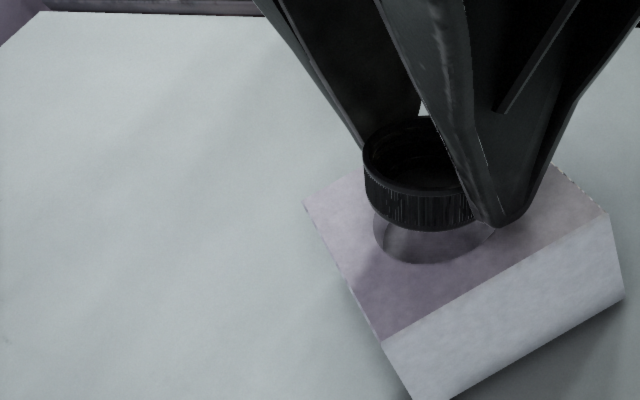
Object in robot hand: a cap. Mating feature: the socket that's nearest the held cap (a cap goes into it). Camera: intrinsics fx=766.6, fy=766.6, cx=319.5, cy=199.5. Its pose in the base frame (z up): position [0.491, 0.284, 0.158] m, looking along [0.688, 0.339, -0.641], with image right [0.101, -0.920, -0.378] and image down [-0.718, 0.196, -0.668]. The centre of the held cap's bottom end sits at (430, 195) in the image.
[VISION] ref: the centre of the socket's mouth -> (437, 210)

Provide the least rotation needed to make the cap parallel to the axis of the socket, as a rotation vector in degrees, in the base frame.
[-17, -9, 0]

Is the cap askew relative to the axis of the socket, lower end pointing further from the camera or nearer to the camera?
nearer

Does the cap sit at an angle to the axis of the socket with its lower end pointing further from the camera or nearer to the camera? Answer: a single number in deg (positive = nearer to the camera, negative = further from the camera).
4

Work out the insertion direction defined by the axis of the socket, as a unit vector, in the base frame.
[0.00, 0.00, -1.00]

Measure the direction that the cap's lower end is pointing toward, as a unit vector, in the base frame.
[-0.15, 0.28, -0.95]

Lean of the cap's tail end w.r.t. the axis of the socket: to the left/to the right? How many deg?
18° right

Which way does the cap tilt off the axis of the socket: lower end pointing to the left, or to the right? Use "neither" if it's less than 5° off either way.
left

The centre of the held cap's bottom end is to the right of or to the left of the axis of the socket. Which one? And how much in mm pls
0.2 mm left
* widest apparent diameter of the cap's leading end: 127 px
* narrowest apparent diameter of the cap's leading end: 76 px
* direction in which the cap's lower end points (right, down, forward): [0.08, 0.79, 0.60]
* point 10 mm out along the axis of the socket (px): (425, 181)
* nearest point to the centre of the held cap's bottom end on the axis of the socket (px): (430, 194)
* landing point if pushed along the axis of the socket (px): (436, 210)
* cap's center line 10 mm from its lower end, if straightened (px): (417, 165)
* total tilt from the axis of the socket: 19°
